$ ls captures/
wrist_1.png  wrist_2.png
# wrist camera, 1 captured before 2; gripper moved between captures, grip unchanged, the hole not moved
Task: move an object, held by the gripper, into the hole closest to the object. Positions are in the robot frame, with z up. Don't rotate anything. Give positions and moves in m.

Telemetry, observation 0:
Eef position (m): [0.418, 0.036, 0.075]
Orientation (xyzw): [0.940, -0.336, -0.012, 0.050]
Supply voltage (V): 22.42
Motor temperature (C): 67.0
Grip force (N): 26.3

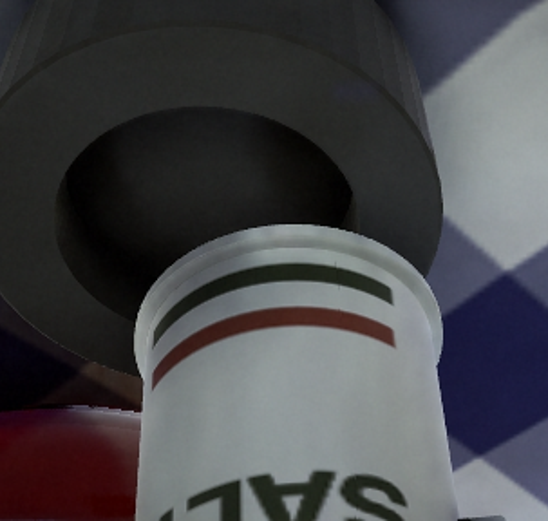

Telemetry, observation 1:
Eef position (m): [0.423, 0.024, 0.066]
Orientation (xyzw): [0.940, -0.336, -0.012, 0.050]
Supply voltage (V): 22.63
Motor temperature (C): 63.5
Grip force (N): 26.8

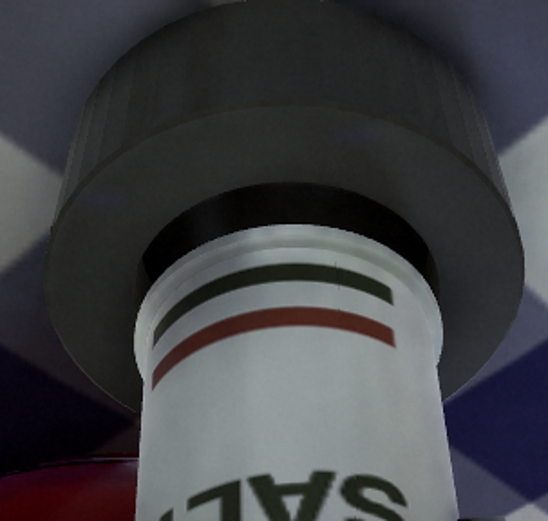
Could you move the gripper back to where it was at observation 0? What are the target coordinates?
[0.418, 0.036, 0.075]
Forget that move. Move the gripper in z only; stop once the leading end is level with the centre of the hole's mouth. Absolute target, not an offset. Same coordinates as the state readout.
[0.423, 0.024, 0.062]
